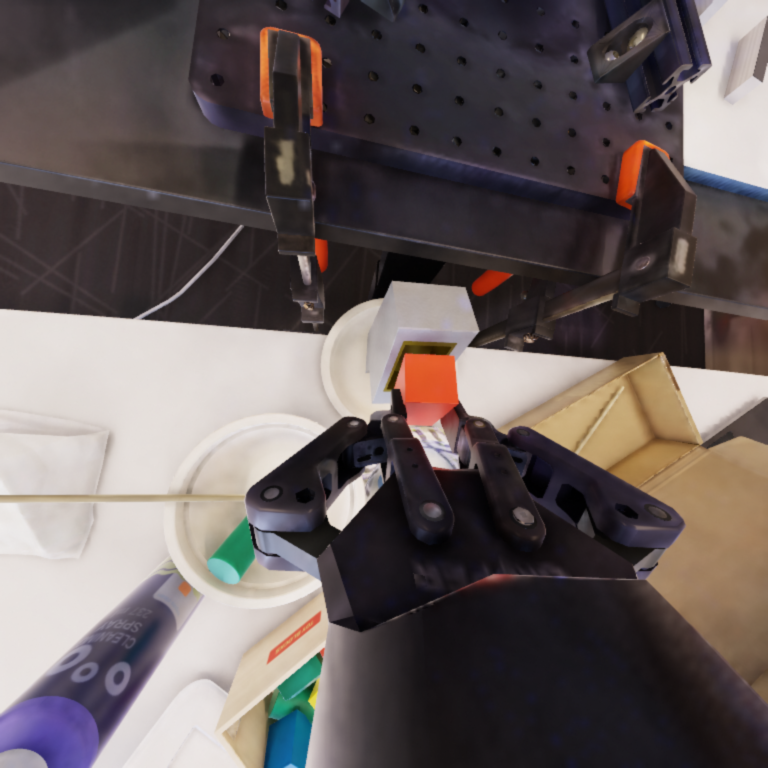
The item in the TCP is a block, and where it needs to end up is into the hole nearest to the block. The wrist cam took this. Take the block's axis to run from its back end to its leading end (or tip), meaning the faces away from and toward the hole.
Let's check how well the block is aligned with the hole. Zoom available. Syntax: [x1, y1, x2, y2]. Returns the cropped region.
[370, 290, 520, 440]
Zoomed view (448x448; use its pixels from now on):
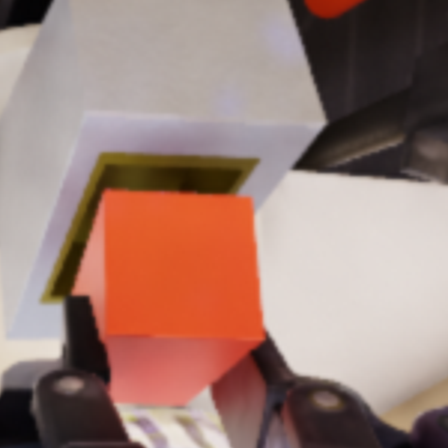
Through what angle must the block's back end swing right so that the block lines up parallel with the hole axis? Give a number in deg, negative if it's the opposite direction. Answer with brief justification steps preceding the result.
Leading end at (148, 251)
20 mm back along its center line: (151, 335)
If it were straight, that would be at (162, 331)
The difference has a component of 11.3 px left
At about 4.65 px/mm, that's 11.3 / 4.65 = 2.4 mm
Its back end leans asin(2.4 / 20) = 7° that way, so its leading end points right
So: 7
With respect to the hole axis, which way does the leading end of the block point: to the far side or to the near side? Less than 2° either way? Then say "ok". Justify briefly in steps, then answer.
Leading end at (148, 251)
20 mm back along its center line: (151, 335)
If it were straight, that would be at (162, 331)
The difference has a component of 3.2 px to the far side
At about 1.73 px/mm, that's 3.2 / 1.73 = 1.8 mm
Its back end leans asin(1.8 / 20) = 5° that way, so its leading end points to the near side
So: Near side
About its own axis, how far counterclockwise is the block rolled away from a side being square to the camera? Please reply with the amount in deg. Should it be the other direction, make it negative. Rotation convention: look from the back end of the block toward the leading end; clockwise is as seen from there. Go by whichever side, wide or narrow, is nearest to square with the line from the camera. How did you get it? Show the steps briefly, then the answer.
Across its leading end, its midline runs from (85, 248) to (211, 253)
Square to the camera, that would run from (85, 253) to (213, 248)
So it's rolled about 12° clockwise
So: -12
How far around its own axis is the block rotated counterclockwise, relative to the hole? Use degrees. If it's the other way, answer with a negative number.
7
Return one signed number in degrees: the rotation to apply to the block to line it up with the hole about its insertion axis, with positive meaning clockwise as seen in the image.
7
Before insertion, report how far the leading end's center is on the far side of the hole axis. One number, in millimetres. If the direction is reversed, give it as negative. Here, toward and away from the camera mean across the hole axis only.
-8.4
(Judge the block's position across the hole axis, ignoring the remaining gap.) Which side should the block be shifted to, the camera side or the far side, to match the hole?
The far side, 8.4 mm.
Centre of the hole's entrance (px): (134, 241)
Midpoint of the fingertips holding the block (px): (152, 336)
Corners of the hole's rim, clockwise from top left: (105, 164), (245, 169), (155, 297), (48, 297)
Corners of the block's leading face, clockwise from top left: (104, 188), (253, 195), (180, 296), (71, 292)
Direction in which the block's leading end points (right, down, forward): [0.01, -0.94, 0.35]
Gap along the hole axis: 7.8 mm
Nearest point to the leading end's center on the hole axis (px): (139, 269)
